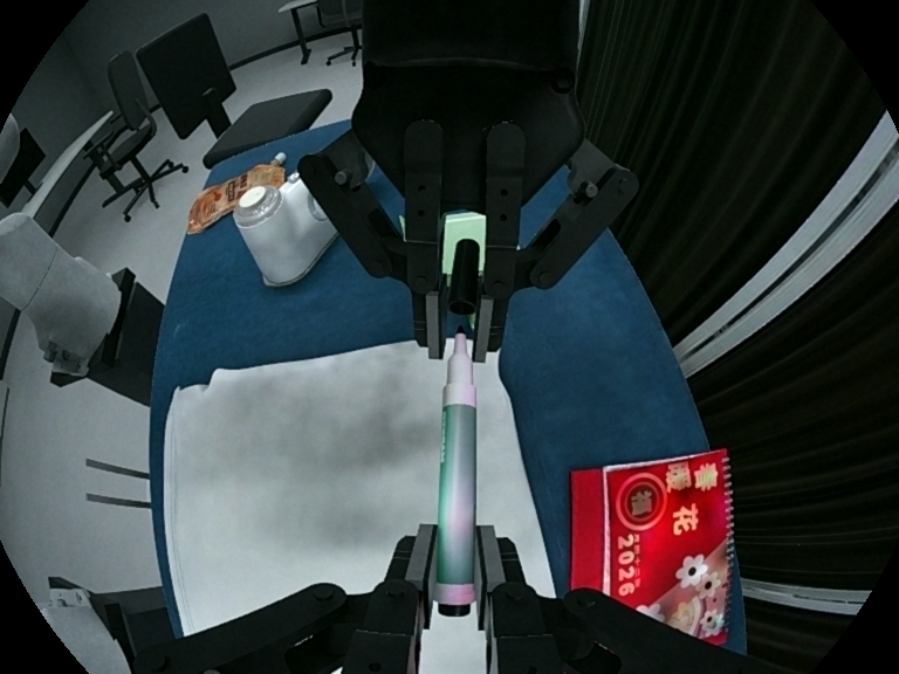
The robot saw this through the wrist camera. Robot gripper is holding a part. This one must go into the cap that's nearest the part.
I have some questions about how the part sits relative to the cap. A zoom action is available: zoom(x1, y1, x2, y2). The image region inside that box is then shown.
zoom(400, 270, 520, 390)
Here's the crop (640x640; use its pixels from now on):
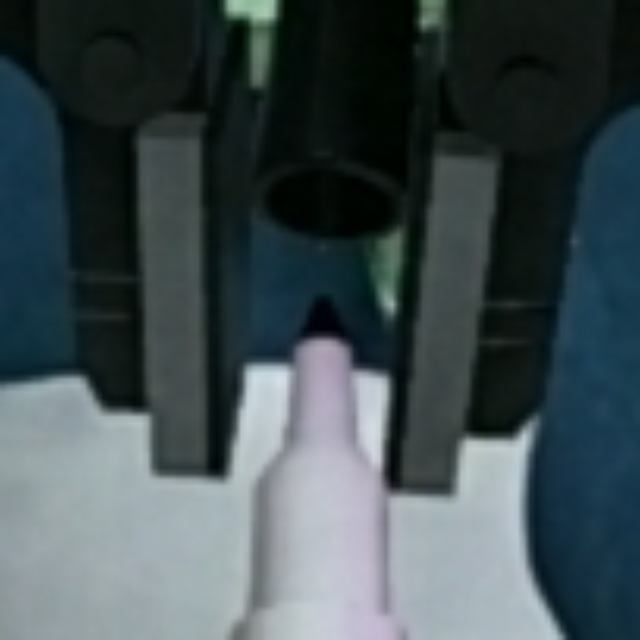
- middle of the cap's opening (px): (329, 205)
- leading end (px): (323, 300)
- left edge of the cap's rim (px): (264, 198)
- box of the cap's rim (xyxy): [264, 170, 394, 238]
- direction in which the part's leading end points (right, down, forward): [0.03, -0.84, 0.55]
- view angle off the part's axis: 55°
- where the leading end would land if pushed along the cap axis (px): (332, 203)
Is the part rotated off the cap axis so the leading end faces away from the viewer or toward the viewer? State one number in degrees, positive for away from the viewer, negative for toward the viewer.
7
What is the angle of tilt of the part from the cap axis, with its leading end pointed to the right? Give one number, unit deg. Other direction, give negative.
-4
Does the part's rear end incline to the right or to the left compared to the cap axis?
right
